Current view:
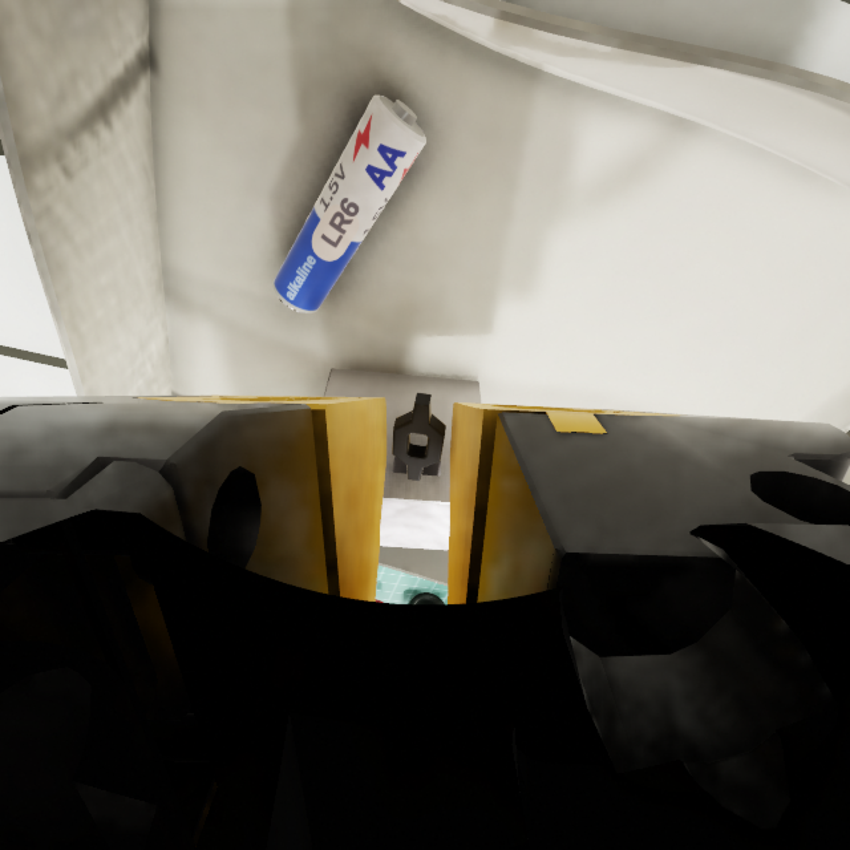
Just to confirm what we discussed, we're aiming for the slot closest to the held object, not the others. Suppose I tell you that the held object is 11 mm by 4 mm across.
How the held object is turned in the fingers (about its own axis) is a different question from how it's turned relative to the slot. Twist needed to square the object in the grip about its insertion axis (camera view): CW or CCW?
CCW
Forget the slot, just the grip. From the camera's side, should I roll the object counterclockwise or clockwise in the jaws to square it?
counterclockwise
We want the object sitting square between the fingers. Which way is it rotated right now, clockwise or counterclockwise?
Right now it's rotated clockwise, by 6°.
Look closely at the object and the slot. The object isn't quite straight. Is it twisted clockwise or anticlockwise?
clockwise
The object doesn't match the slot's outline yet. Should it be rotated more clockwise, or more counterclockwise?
It should be rotated more counterclockwise.
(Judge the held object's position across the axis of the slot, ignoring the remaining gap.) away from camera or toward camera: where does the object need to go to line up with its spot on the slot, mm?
away from camera, 7.1 mm
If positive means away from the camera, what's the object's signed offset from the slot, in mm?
-7.1 mm
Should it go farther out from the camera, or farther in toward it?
Farther out from the camera, 7.1 mm.
